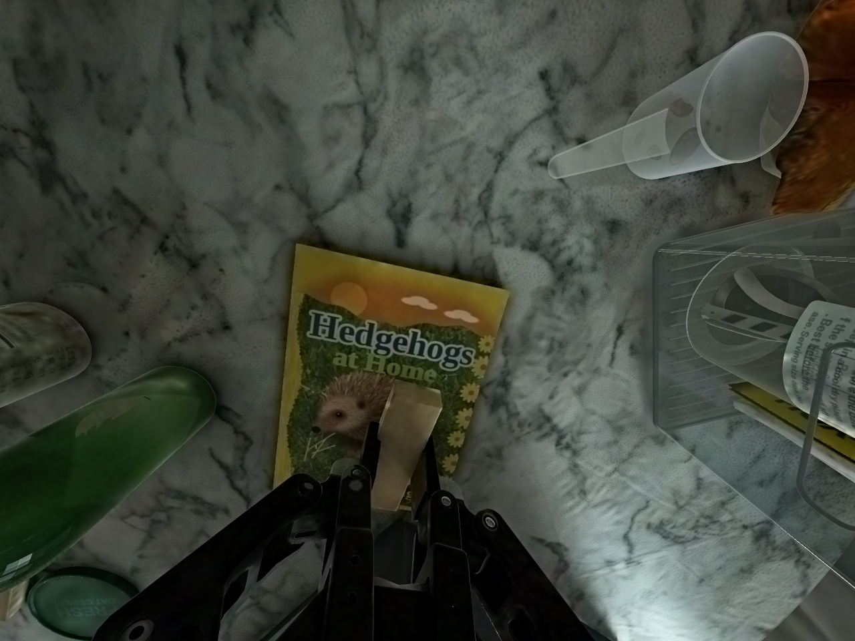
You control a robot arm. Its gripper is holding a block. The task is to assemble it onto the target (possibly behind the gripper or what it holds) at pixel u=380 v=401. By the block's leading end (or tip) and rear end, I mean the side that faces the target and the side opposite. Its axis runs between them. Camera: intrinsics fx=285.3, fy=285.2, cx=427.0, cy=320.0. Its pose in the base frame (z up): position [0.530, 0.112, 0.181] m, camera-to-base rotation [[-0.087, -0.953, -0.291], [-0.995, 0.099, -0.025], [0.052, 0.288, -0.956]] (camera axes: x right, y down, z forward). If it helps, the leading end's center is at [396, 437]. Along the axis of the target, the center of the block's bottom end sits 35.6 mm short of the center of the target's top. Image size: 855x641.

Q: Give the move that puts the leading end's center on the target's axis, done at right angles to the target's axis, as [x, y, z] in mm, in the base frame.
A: [2.2, 12.6, 0.0]

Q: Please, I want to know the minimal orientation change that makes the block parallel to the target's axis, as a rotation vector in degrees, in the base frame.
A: [1, 4, 0]

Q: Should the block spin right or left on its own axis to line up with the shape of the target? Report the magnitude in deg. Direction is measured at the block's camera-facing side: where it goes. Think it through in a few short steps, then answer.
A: Across its leading end, its midline runs from [375, 432] to [417, 442]
Matched to the target, that would run from [374, 434] to [418, 440]
So it's rolled about 7° right
=> 7° left

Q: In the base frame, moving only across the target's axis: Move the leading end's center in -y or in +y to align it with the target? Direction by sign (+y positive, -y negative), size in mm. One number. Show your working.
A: Move right ≈ -12.8 mm, along [-0.24, -0.97, 0.00]
Move away from the camera ≈ 0.8 mm, along [-0.97, 0.24, 0.00]
y: -12.8 × -0.97 + 0.8 × 0.24 = 12.6 mm
=> +12.6

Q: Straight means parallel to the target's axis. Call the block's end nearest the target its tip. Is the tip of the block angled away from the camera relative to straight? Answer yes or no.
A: no
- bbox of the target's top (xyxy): [271, 242, 510, 514]
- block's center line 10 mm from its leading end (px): [395, 451]
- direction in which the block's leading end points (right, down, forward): [-0.05, -0.35, 0.93]
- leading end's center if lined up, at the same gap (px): [373, 436]
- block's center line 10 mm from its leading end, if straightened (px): [395, 450]
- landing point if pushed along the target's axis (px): [399, 402]
